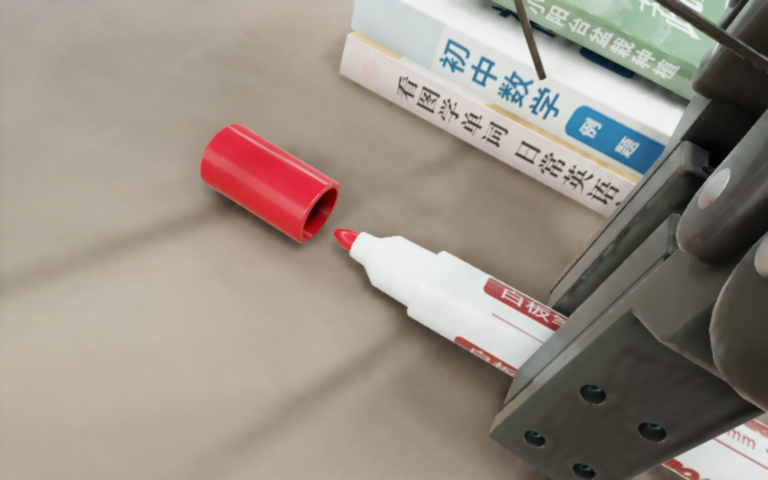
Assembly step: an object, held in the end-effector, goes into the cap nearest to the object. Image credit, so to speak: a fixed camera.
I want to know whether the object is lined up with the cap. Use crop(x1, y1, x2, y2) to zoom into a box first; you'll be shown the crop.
crop(290, 150, 460, 320)
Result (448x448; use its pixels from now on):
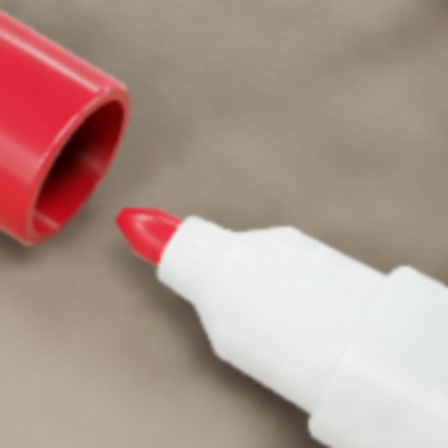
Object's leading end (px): (120, 215)
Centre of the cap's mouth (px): (79, 167)
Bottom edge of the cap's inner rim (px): (38, 233)
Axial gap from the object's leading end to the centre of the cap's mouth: 5.2 mm
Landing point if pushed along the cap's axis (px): (72, 186)
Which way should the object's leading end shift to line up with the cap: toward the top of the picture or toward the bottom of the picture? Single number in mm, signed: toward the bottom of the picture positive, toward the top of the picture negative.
-1.7
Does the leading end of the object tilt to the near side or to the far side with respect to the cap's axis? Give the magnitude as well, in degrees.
3.2 degrees to the far side
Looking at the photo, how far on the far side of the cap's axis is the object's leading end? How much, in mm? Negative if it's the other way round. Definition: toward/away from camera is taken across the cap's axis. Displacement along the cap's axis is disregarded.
+1.3
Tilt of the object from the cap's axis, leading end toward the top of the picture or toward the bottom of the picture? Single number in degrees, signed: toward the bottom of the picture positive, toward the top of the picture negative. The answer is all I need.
+2.3
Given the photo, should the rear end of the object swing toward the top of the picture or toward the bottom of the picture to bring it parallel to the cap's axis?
Down
